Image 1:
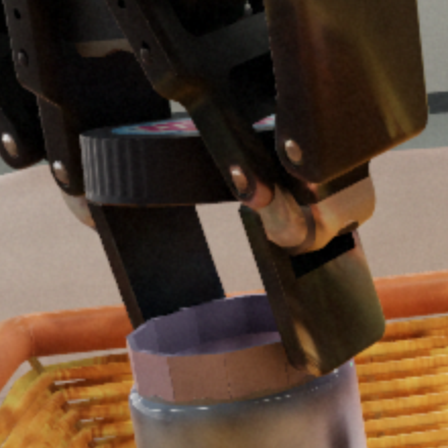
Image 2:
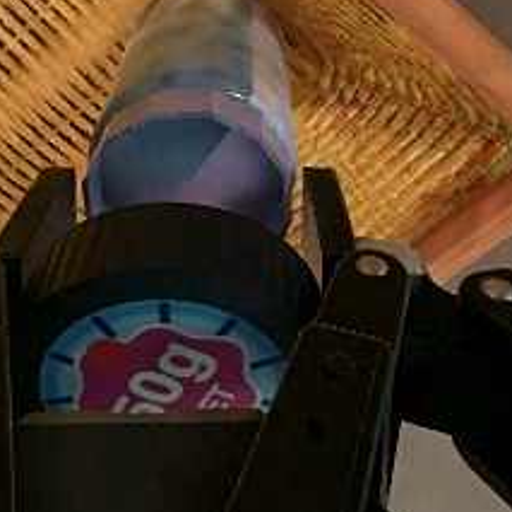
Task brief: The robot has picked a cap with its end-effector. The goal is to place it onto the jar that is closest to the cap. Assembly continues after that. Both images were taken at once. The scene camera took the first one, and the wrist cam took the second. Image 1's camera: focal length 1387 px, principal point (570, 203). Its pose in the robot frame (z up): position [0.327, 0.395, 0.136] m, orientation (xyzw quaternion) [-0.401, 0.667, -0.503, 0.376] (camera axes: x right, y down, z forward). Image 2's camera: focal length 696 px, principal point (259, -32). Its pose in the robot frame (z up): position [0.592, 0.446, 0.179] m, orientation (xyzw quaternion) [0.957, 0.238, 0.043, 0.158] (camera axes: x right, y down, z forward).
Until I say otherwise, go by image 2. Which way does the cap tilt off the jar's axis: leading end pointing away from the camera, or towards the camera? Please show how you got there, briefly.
Leading end at (174, 317)
10 mm back along its center line: (168, 370)
If it were straight, that would be at (167, 367)
The difference has a component of 3.9 px away from the camera
At about 4.77 px/mm, that's 3.9 / 4.77 = 0.8 mm
Its rear end leans asin(0.8 / 10) = 5° that way, so its leading end points towards the camera
=> towards
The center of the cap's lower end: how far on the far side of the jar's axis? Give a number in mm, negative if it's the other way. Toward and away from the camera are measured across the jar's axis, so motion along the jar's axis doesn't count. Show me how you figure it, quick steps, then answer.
Image 2: leading end at (174, 317), jar at (188, 204)
Image 1: leading end at (214, 187), jar at (233, 321)
Let g be the gap along the axis, d the offset away from image 2's camera, and s the offset to the right in image 2
s ≈ 0.4 mm
In image 2 it looks 18.5 mm out along the axis: 0.61 g + 0.79 d = 18.5
In image 1 it looks 28.7 mm out along the axis: 0.96 g + 0.12 d + 0.23 s = 28.7
Solving: g = 29.7 mm, d = 0.5 mm
=> 0.5
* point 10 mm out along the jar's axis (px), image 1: (226, 277)
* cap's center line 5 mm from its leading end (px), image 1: (212, 164)
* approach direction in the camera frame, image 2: [-0.01, -0.32, 0.95]
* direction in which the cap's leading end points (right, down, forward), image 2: [-0.01, -0.40, 0.92]
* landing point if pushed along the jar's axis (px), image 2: (189, 206)
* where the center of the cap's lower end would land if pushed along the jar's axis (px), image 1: (235, 320)
